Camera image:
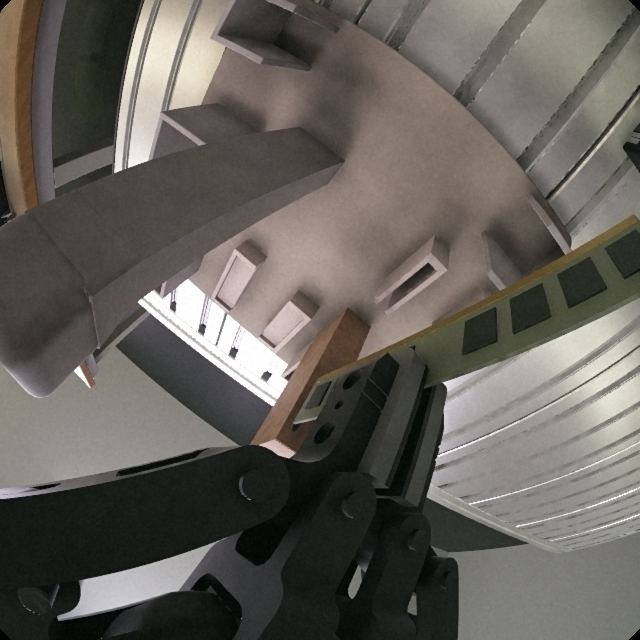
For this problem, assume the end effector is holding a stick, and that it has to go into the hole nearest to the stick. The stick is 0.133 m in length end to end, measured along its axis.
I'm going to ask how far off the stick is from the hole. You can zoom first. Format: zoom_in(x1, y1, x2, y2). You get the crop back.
zoom_in(230, 210, 500, 480)
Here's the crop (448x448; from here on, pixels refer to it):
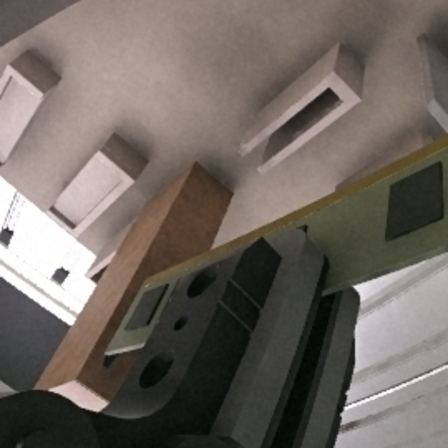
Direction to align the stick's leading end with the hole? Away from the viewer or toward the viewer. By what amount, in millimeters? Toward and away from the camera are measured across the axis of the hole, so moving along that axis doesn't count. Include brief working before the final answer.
Leading end at [127, 315], hole at [124, 329]
Gap along the axis ≈ 8.3 mm
Pushed straight in, it lands at [112, 323]
Its miss has a component of 8.0 px toward the viewer
Scale that way ≈ 3.02 px/mm
Offset = 8.0 / 3.02 = 2.6 mm
Answer: Away, 2.6 mm
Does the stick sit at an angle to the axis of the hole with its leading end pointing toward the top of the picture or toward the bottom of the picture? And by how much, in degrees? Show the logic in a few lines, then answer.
Leading end at [127, 315]
50 mm back along its center line: [270, 263]
If it were straight, that would be at [258, 241]
The difference has a component of 25.1 px toward the bottom of the picture
At about 5.21 px/mm, that's 25.1 / 5.21 = 4.8 mm
Its back end leans asin(4.8 / 50) = 6° that way, so its leading end points toward the top of the picture
Answer: Up, 6°
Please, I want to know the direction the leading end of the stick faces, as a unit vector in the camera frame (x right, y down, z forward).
[-0.57, 0.39, 0.72]
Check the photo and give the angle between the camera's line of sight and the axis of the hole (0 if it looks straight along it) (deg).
34°
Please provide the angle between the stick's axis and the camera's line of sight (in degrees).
35°
